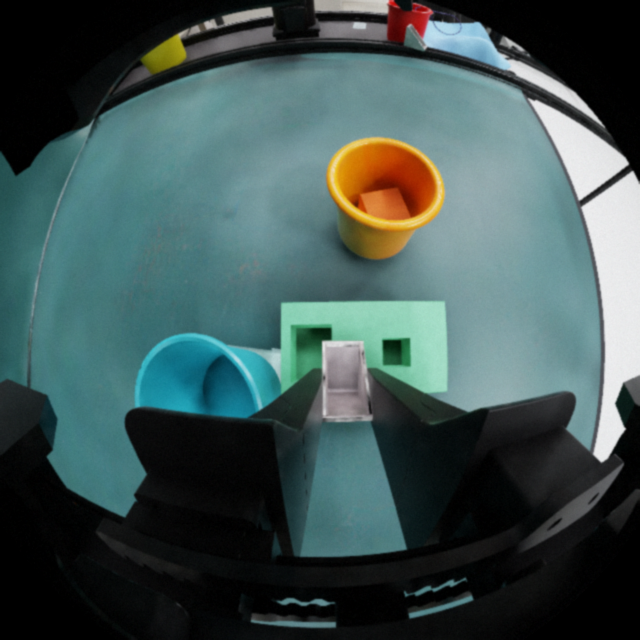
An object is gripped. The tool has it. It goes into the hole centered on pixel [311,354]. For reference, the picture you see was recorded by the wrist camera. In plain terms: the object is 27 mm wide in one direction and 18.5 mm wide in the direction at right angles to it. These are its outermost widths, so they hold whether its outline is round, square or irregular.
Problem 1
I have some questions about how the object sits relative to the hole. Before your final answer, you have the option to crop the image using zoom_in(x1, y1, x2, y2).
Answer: zoom_in(260, 280, 410, 430)
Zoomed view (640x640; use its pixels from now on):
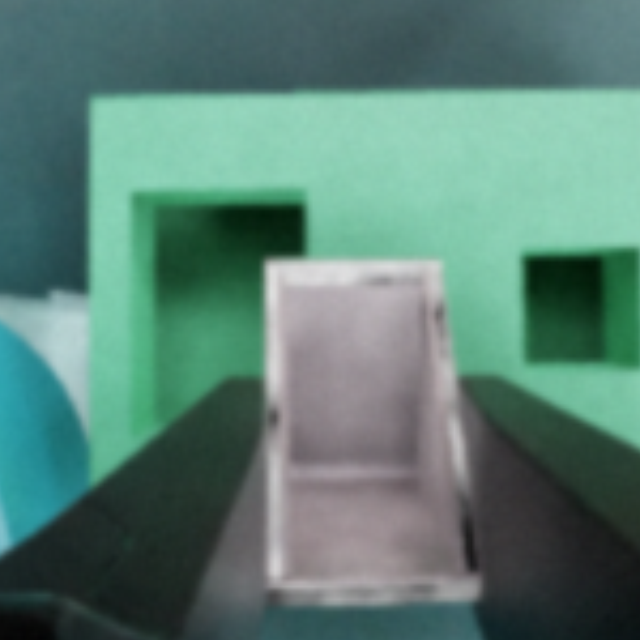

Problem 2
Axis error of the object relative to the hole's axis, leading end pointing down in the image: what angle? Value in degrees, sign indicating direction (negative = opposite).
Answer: -9.4

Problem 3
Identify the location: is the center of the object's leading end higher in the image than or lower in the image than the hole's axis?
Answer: lower

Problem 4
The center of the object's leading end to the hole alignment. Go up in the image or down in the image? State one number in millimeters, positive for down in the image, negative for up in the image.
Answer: -6.9

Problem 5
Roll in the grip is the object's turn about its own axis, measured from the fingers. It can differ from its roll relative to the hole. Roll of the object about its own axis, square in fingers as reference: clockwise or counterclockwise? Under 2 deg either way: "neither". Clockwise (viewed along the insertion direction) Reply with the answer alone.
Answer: neither
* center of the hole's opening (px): (217, 315)
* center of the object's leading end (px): (350, 379)
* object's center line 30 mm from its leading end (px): (377, 461)
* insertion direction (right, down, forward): [0.06, 0.12, 0.99]
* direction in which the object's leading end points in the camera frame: [0.01, -0.04, 1.00]
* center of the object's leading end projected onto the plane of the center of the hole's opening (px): (349, 377)
